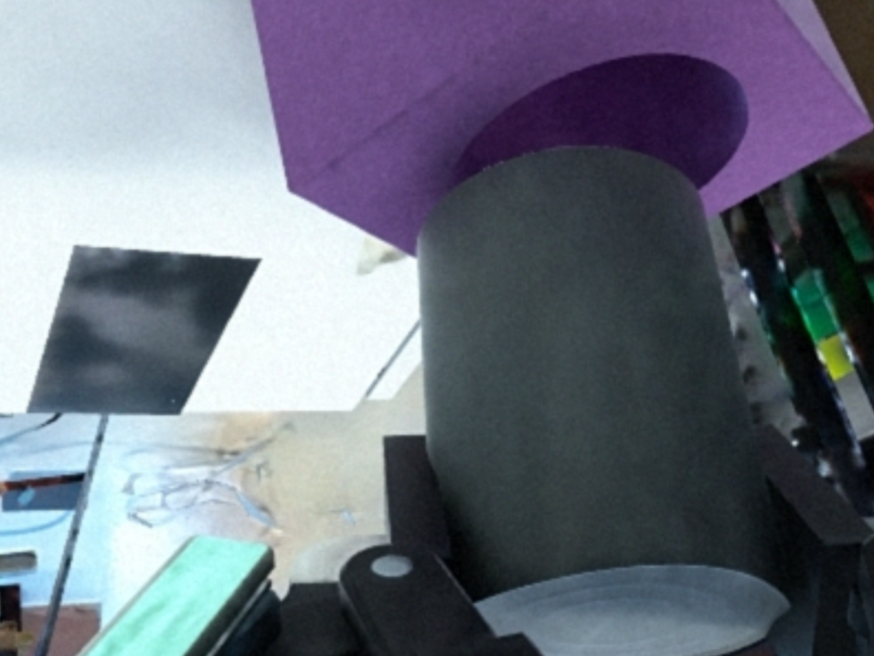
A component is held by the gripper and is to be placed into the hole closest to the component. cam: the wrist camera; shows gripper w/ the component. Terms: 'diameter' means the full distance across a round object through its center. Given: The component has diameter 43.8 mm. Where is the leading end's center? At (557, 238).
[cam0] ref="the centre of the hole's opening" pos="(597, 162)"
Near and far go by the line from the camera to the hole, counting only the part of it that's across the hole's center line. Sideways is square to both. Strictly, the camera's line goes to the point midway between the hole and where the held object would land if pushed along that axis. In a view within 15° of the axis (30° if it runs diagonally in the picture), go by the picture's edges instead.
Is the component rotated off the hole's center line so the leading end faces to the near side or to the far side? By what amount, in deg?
6° to the far side

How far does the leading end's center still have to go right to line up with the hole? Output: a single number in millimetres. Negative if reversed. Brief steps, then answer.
Leading end at (557, 238), hole at (597, 162)
Gap along the axis ≈ 11.5 mm
Pushed straight in, it lands at (538, 178)
Its miss has a component of 60.8 px left
Scale that way ≈ 6.49 px/mm
Offset = 60.8 / 6.49 = 9.4 mm
Final answer: 9.4
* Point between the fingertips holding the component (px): (573, 485)
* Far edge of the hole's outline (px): (618, 234)
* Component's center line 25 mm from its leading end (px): (577, 376)
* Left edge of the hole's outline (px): (454, 214)
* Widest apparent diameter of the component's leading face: 291 px
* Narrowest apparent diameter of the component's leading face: 170 px
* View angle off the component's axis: 54°
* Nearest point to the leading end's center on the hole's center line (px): (617, 221)
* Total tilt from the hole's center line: 10°
